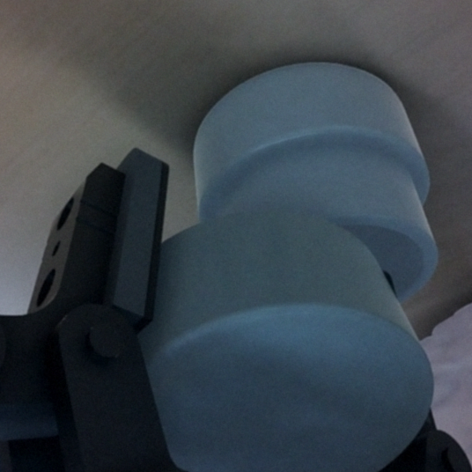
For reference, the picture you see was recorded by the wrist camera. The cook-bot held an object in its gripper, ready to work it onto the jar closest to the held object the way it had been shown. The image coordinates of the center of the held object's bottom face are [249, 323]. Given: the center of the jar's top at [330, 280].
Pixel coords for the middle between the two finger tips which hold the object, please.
[245, 248]
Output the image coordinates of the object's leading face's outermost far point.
[273, 405]
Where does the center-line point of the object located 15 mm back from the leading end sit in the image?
[264, 386]
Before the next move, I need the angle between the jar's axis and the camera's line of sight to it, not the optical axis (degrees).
61
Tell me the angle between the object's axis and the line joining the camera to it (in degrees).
47
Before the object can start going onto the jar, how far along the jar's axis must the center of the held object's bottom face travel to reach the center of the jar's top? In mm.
9.8 mm
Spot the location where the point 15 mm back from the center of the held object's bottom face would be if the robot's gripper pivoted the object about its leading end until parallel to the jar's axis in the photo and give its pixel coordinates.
[259, 400]
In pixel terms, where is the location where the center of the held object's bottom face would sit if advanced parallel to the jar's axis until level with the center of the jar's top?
[243, 279]
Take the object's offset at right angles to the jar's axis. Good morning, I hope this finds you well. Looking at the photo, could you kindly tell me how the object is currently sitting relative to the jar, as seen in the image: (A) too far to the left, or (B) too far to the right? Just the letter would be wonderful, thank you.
A
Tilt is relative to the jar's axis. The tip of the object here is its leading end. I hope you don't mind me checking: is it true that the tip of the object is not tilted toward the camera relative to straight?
Yes
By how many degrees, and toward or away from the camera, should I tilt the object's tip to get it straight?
16 degrees, toward the camera.
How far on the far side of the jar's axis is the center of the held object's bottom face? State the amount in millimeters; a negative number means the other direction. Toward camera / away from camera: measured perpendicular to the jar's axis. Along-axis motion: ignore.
-6.3
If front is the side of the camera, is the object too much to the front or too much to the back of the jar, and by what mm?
Too much to the front, 6.3 mm.
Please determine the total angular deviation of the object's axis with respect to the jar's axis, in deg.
17
